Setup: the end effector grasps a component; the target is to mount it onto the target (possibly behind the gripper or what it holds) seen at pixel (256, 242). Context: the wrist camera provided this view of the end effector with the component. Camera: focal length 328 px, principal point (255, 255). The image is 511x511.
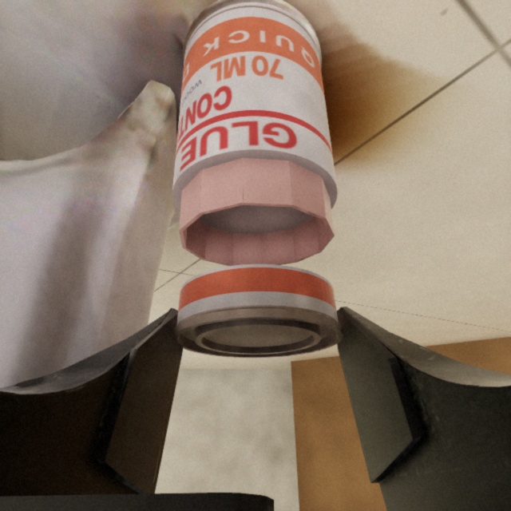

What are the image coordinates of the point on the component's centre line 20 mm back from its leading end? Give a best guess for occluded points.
(258, 342)

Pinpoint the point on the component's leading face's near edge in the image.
(256, 263)

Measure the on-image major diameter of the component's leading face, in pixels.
154 px

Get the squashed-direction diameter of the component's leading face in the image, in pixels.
55 px

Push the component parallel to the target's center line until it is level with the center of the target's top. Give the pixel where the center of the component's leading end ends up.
(256, 263)

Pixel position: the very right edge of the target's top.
(332, 240)

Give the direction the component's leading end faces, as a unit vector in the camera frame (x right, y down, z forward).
[-0.02, -0.88, 0.47]

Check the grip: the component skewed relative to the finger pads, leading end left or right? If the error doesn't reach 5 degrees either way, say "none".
none

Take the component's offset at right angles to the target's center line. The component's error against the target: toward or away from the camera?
Away

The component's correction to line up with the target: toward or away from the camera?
Toward

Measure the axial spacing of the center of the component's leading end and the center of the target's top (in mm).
16.5 mm

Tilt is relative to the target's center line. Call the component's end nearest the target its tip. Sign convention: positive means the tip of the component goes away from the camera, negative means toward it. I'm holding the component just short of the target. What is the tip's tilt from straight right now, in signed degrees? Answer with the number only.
5.9

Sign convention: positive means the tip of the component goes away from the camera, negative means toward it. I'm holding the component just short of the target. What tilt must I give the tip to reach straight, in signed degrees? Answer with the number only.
-5.9

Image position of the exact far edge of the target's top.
(257, 267)

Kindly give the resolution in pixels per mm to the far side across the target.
1.0

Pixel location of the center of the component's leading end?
(257, 297)

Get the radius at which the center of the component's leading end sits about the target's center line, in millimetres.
23.9 mm
